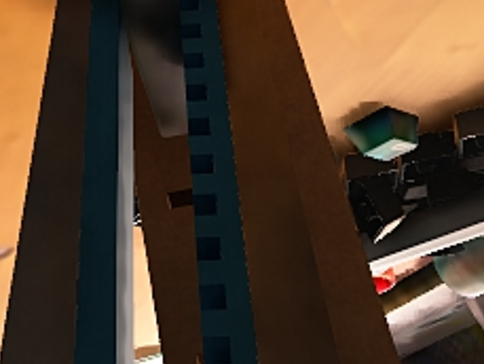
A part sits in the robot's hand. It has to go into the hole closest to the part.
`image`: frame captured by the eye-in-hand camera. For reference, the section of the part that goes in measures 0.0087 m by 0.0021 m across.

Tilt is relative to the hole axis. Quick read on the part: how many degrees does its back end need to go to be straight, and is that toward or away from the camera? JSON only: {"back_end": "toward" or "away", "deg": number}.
{"back_end": "toward", "deg": 3}

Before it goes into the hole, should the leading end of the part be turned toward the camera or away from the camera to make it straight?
away

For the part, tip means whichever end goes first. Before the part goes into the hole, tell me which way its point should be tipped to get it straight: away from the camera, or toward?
Away

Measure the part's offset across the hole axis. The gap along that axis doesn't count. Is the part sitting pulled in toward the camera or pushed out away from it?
Pushed out away from the camera, 1.0 mm.

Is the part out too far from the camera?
Yes

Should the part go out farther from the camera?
No

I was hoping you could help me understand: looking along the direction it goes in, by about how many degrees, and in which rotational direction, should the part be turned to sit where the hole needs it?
7° counterclockwise

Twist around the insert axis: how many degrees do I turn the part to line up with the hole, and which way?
7°, counterclockwise

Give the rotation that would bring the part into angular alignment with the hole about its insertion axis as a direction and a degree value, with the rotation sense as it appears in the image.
anticlockwise 7 deg

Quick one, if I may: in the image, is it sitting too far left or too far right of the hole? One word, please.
left
